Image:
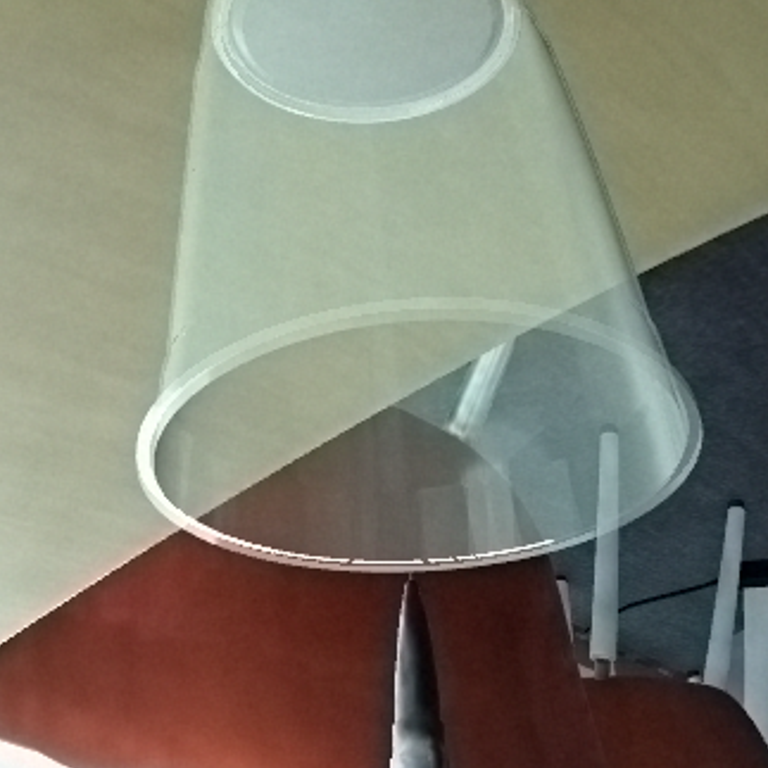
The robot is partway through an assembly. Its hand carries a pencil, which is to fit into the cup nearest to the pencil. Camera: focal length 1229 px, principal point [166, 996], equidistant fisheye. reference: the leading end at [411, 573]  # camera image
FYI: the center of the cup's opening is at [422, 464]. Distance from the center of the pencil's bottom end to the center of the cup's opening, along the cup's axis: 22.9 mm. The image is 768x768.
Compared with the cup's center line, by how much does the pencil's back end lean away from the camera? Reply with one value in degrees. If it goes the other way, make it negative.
-2.3
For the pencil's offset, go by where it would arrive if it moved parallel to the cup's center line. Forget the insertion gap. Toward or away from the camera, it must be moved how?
Away from the camera
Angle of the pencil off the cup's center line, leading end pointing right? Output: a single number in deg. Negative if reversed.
+2.2
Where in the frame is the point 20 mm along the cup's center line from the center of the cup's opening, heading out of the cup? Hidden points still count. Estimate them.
[433, 570]
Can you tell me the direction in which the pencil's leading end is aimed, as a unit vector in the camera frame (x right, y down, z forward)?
[0.02, -0.99, 0.10]
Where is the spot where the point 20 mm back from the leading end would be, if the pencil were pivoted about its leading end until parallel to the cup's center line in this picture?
[421, 692]
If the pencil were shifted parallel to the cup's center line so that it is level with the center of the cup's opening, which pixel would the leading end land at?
[398, 448]
